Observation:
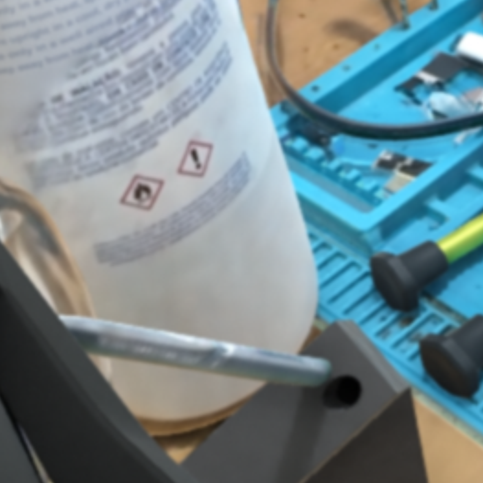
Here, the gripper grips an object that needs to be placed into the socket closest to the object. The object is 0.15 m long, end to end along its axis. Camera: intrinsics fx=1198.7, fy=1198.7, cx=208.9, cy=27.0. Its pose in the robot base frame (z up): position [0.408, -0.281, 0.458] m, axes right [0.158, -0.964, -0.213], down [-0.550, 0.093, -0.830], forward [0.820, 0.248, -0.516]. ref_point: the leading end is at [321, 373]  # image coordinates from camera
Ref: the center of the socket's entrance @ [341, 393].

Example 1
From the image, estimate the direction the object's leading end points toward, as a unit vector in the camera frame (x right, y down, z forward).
[0.40, 0.31, 0.86]

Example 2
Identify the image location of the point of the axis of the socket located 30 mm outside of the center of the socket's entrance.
[313, 404]

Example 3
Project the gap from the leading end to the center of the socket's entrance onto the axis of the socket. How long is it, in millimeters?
Unclear from nearly end-on: roughly 0 to 6 mm. A side view would help.

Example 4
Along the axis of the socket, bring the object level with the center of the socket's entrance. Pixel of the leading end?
[321, 373]

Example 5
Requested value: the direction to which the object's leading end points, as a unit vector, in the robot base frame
[0.60, -0.15, -0.78]

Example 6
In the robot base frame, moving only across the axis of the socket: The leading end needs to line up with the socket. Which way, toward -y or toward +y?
-y

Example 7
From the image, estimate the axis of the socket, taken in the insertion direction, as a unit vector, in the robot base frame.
[0.69, 0.00, -0.73]

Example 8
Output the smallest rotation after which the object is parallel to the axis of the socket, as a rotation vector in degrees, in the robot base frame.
[6, -6, 6]

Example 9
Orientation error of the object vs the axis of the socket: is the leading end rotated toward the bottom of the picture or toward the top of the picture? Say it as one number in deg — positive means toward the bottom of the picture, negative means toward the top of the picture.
6

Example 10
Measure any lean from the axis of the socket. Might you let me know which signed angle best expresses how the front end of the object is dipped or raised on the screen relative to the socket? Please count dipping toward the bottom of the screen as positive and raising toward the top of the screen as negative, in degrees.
+6°

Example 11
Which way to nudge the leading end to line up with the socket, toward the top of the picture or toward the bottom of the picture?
down

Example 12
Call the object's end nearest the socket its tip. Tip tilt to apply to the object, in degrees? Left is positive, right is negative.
+9°

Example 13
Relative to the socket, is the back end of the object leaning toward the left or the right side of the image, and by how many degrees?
Toward the left side, 9 degrees

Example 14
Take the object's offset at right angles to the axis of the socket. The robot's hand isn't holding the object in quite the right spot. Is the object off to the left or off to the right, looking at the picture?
It's off to the left.
